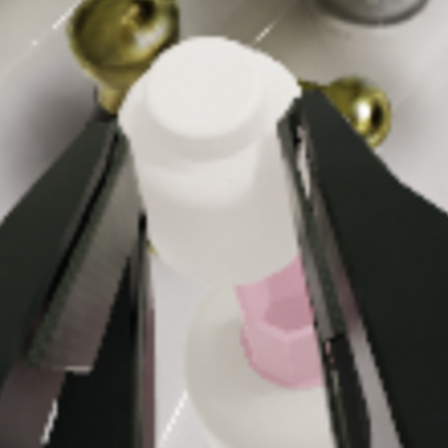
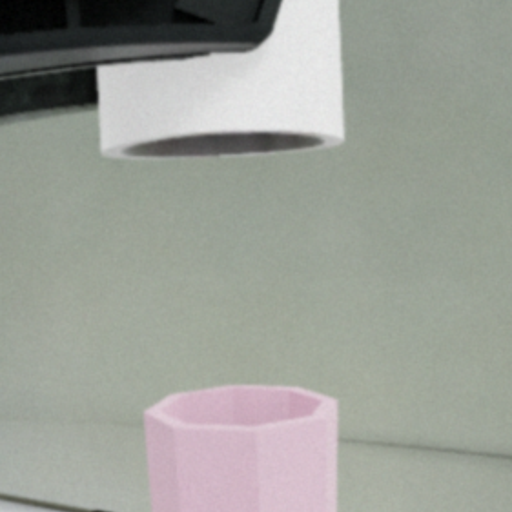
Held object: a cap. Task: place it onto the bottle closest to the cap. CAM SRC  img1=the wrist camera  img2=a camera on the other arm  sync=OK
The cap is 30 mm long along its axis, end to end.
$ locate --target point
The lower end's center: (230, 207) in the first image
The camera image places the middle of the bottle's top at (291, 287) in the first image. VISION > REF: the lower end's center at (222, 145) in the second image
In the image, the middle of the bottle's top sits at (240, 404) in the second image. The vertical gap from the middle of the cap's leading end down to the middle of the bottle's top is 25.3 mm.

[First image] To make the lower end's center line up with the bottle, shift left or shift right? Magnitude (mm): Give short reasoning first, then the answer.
Lower end at (230, 207), bottle at (291, 287)
Gap along the axis ≈ 25.3 mm
Pushed straight on, it lands at (250, 285)
Its miss has a component of 40.7 px left
Scale that way ≈ 6.47 px/mm
Offset = 40.7 / 6.47 = 6.3 mm
=> 6.3 mm right

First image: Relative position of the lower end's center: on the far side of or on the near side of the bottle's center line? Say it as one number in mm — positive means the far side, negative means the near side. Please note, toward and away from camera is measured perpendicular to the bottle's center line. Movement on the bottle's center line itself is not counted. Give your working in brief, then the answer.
The first image: lower end at (230, 207), bottle at (291, 287)
The second image: lower end at (222, 145), bottle at (240, 404)
Let g be the gap along the axis, d the offset away from the first image's camera, and s the offset to the right in the first image
s ≈ -6.3 mm
In the first image it looks 12.1 mm out along the axis: 0.43 g + 0.9 d + 0.04 s = 12.1
In the second image it looks 26.1 mm out along the axis: 0.97 g + 0.09 d - 0.22 s = 26.1
Solving: g = 25.3 mm, d = 1.6 mm
=> 1.6

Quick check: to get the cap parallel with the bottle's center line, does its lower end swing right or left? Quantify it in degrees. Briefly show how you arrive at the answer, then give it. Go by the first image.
Lower end at (230, 207)
20 mm back along its center line: (213, 128)
If it were straight, that would be at (211, 126)
The difference has a component of 1.6 px right
At about 8.3 px/mm, that's 1.6 / 8.3 = 0.2 mm
Its back end leans asin(0.2 / 20) = 1° that way, so its lower end points left
=> 1° right
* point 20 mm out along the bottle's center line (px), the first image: (281, 227)
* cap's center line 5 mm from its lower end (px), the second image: (220, 98)
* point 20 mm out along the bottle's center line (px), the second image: (232, 193)
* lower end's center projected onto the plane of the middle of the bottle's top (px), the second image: (231, 390)

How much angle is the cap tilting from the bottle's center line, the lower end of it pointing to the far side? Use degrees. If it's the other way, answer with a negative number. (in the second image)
1
